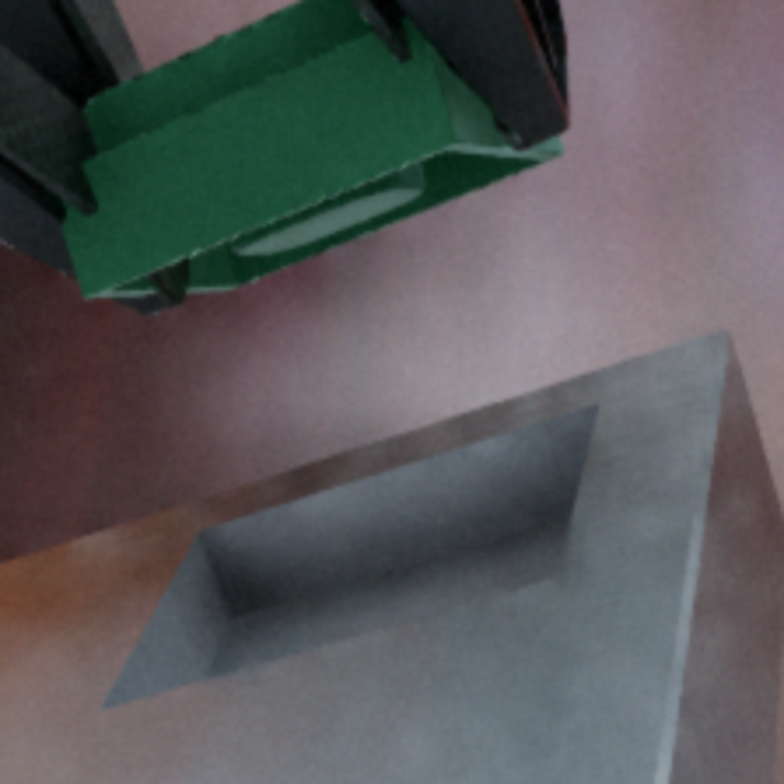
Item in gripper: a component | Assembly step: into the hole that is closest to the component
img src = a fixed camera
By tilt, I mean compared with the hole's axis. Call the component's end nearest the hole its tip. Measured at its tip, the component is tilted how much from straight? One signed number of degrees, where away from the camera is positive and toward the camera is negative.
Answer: -18°
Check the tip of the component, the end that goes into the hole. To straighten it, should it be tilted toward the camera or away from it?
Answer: Away from it
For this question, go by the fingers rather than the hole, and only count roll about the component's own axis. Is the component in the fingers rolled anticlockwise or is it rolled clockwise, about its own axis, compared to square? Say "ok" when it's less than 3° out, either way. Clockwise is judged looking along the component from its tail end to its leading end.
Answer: ok
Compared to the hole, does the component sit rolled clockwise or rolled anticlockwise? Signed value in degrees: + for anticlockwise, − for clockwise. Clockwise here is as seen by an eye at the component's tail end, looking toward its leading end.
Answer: -4
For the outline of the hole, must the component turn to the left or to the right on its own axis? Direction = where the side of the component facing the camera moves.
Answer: right
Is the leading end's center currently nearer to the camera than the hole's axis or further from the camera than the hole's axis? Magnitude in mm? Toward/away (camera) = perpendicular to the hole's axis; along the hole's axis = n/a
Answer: further, 16 mm
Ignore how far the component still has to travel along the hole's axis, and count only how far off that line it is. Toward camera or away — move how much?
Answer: 16 mm toward the camera.
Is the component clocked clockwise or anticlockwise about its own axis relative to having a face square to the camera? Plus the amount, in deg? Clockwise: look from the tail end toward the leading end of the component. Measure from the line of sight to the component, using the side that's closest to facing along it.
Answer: clockwise, 18°
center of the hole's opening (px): (357, 552)
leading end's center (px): (331, 224)
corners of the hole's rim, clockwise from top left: (198, 531), (600, 403), (556, 578), (98, 710)
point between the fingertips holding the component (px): (330, 155)
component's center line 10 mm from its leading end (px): (293, 99)
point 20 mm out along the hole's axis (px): (268, 310)
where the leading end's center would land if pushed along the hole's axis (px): (416, 465)
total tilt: 18°
